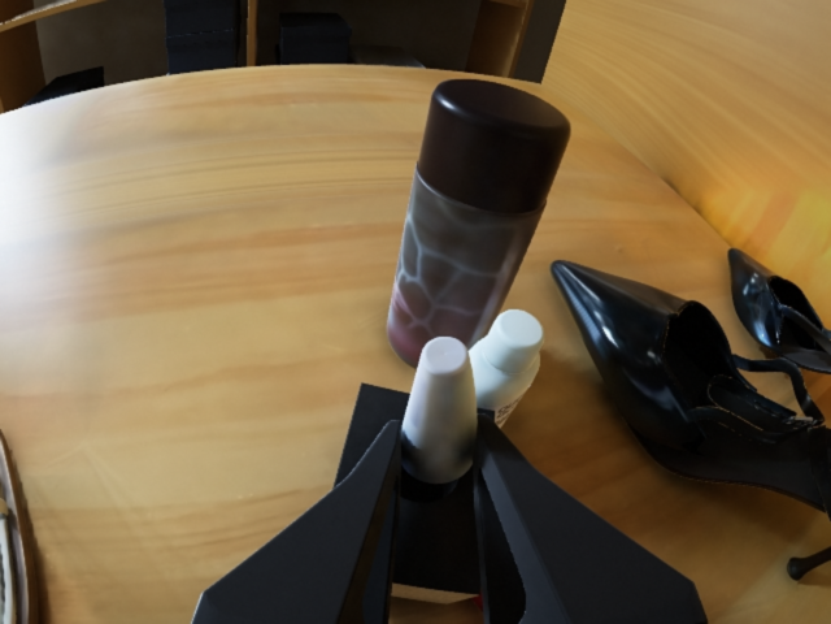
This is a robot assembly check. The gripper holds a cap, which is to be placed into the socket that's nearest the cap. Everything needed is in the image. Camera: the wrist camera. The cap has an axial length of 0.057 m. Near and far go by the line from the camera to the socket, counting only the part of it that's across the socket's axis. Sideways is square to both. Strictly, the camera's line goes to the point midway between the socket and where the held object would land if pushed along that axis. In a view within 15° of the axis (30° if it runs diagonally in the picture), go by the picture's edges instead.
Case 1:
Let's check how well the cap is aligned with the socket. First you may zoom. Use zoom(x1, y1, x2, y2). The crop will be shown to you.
zoom(270, 280, 560, 570)
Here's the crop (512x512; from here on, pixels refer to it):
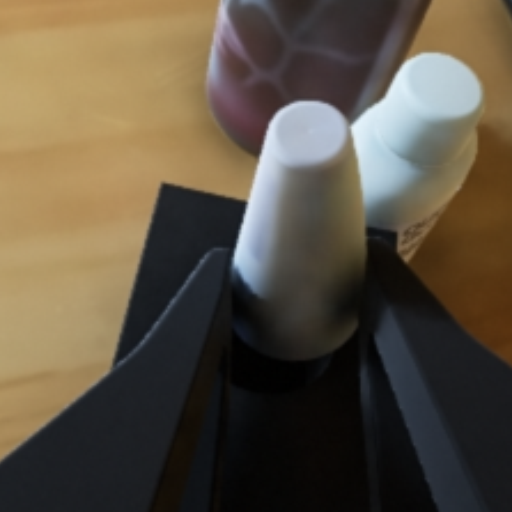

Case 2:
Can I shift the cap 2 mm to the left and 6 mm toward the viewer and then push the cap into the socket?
No. Swing the cap's upper end 7° to the right and 10° away from the viewer, pivoting on its leading end. Then make that move, and slide it straight in.
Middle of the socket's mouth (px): (266, 331)
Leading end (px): (294, 300)
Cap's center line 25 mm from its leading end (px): (299, 246)
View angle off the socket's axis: 24°
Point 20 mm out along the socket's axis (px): (290, 283)
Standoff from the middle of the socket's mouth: 4 mm
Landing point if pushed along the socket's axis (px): (290, 308)
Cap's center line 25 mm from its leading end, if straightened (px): (329, 230)
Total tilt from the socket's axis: 12°
